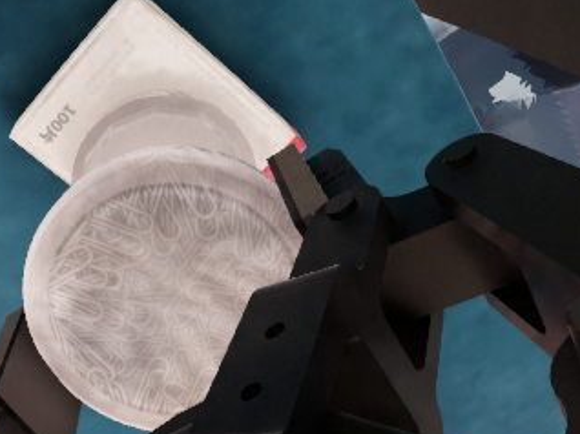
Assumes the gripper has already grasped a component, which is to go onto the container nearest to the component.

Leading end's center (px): (176, 289)
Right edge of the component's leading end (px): (323, 274)
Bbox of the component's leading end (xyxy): [34, 144, 323, 411]
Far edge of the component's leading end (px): (190, 411)
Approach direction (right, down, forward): [-0.07, -0.32, 0.95]
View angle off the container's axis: 23°
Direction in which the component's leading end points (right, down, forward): [0.05, -0.18, 0.98]
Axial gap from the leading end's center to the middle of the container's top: 76 mm
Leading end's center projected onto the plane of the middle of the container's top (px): (161, 163)
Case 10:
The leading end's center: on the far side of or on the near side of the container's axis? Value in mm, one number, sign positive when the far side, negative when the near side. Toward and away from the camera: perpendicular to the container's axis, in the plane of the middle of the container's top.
-11
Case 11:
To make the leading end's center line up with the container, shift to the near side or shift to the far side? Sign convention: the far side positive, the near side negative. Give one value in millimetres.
11
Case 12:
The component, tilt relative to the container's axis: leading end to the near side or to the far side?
Far side
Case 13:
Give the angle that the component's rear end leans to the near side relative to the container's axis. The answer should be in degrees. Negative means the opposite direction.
9
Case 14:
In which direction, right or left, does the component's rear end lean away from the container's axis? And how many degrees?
Left, 6°
